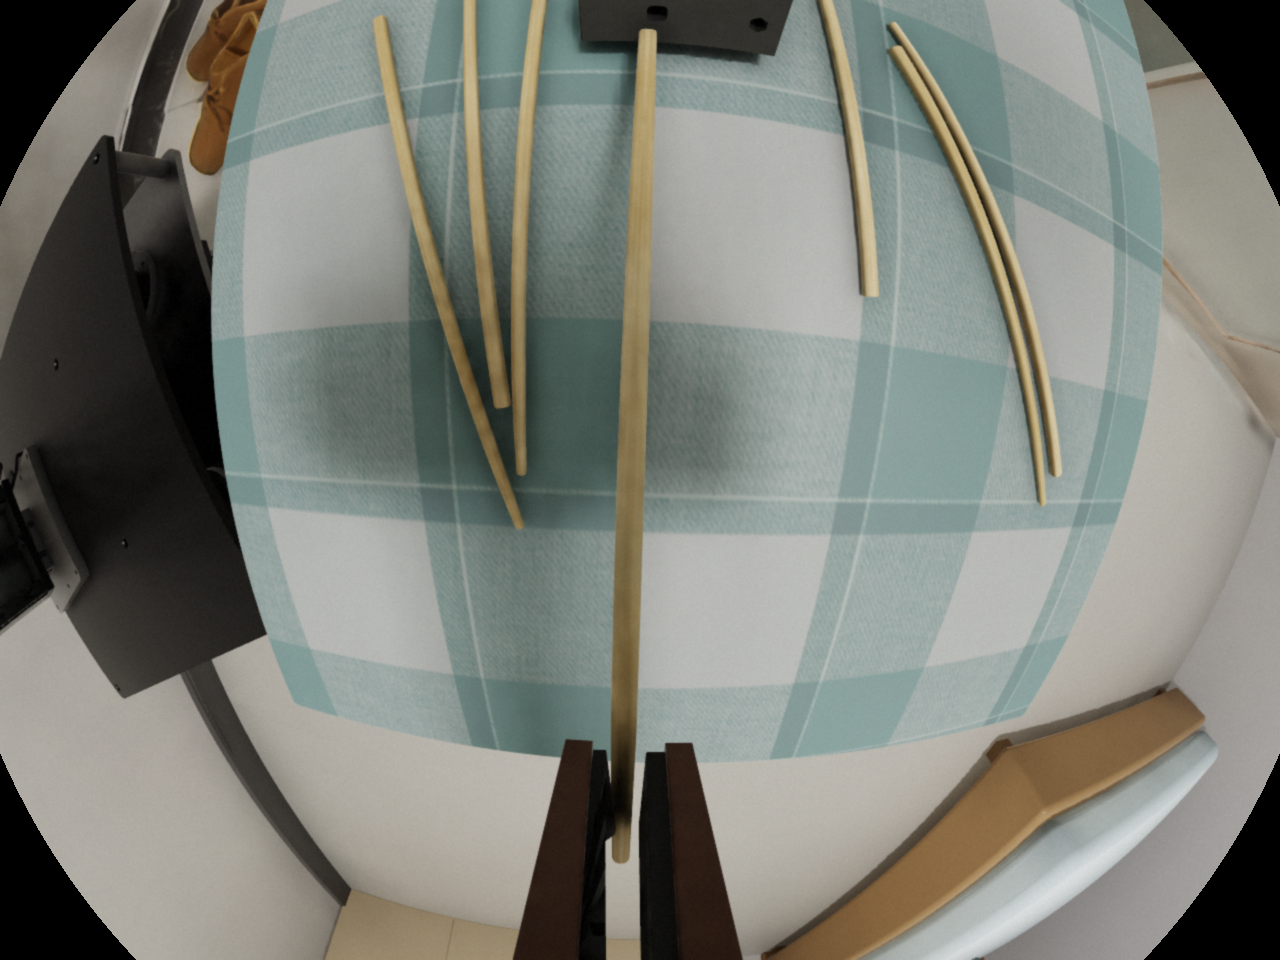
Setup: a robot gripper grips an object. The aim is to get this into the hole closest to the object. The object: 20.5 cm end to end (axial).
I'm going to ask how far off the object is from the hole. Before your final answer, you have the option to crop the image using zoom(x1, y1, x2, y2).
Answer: zoom(590, 0, 700, 110)
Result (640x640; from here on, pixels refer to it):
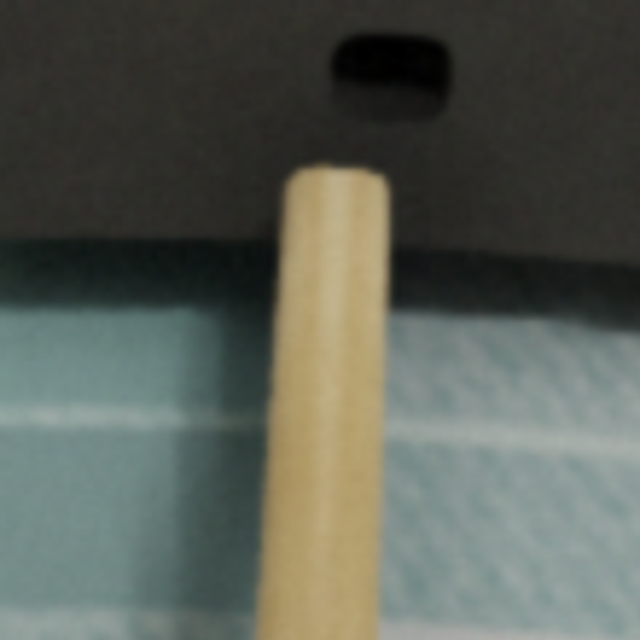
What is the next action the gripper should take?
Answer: Swing the object's back end 3° further from the camera, pivoting on its leading end. Move the object 2.5 mm to the right and 5.2 mm nearer to the camera. Then guide it straight in.
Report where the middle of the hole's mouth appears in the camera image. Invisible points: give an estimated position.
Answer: [390, 78]
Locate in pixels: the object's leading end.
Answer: [336, 202]
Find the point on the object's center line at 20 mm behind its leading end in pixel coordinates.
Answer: [327, 398]
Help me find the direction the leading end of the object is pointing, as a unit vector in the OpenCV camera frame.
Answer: [0.03, -0.99, 0.11]
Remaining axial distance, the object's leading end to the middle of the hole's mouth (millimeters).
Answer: 5.3 mm
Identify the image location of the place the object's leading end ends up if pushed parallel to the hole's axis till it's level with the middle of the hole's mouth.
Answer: [338, 153]
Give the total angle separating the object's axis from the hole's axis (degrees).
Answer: 3
